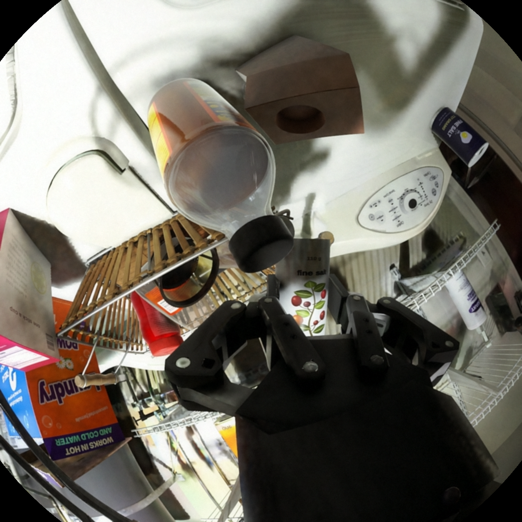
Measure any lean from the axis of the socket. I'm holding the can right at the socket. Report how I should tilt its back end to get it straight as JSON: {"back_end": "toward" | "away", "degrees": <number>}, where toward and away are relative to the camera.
{"back_end": "toward", "degrees": 7}

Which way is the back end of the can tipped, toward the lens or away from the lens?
Away from the lens
